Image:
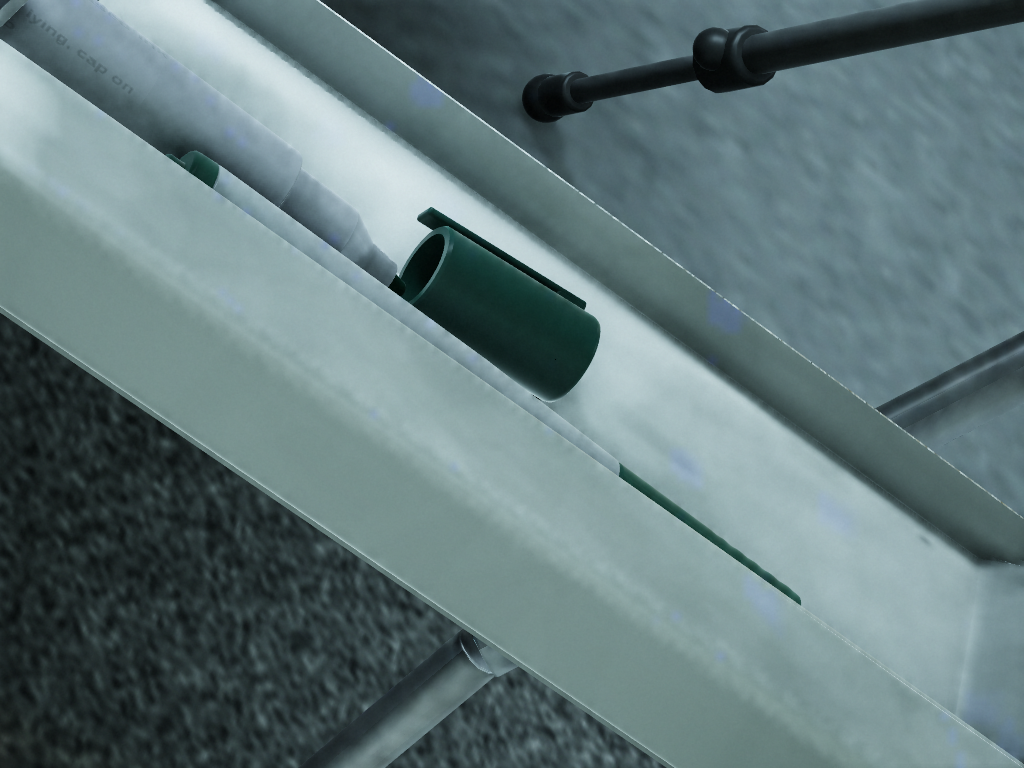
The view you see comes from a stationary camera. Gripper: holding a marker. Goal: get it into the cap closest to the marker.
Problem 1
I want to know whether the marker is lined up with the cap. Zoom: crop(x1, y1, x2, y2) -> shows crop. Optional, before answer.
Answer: crop(260, 140, 510, 390)
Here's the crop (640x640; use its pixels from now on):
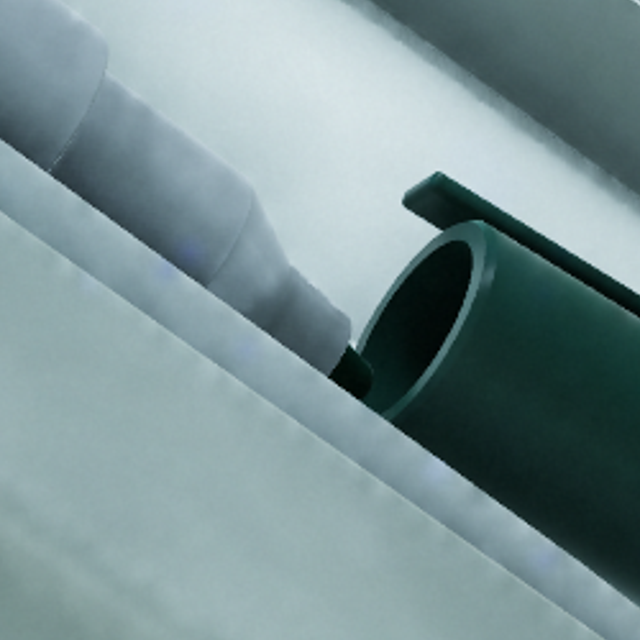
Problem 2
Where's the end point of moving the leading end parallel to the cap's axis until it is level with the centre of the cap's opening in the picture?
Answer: (374, 397)
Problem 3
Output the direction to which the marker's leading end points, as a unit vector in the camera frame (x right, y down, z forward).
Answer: [0.74, 0.55, 0.38]
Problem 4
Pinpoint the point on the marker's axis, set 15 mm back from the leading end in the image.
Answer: (197, 266)
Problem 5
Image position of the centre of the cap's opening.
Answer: (411, 329)
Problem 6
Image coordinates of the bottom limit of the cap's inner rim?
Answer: (358, 417)
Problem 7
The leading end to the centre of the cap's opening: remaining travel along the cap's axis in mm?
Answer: 0.8 mm
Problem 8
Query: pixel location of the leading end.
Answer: (365, 392)
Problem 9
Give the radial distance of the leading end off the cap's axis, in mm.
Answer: 5.3
